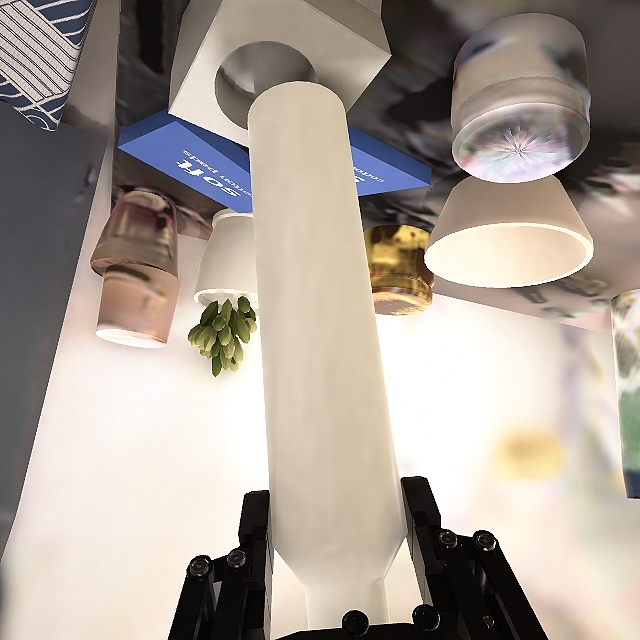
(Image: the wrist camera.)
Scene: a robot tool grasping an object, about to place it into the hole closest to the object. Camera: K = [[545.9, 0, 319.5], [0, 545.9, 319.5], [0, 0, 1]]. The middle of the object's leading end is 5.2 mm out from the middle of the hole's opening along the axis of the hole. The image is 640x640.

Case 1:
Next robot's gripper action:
Tilt the object's back end 9.2° to the near side, pivoting on its leading end. Shift the object 11.3 mm left and 11.5 mm to the near side. Then slide it straight in.
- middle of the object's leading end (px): (296, 120)
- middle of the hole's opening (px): (267, 91)
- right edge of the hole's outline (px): (318, 86)
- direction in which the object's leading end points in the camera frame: [-0.10, -0.92, 0.39]
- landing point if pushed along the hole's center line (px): (295, 112)
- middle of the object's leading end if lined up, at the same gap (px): (267, 98)
